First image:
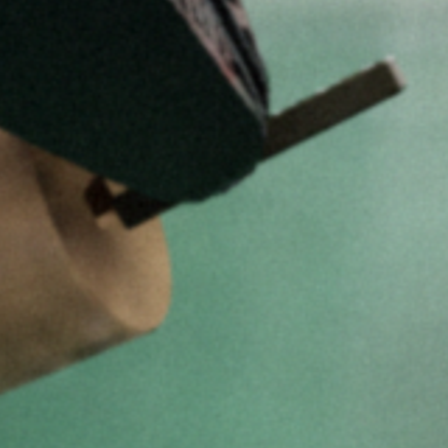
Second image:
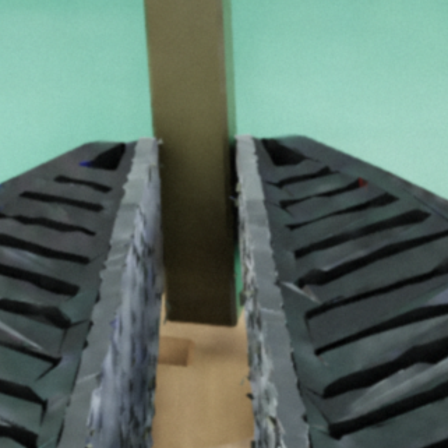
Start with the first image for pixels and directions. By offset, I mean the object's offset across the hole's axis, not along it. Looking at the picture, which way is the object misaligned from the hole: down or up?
Down
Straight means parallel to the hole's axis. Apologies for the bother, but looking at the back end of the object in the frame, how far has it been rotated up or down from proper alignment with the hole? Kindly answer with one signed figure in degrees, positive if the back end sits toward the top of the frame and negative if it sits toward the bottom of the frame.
+3.8°
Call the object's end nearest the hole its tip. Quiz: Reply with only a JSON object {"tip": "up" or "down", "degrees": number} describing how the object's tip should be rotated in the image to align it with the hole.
{"tip": "up", "degrees": 3.8}
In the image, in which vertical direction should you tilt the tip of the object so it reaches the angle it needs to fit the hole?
Up
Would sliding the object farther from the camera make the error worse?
No
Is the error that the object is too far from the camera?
No
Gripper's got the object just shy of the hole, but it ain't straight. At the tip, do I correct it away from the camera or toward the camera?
Away
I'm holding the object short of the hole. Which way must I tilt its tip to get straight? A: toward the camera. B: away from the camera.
B
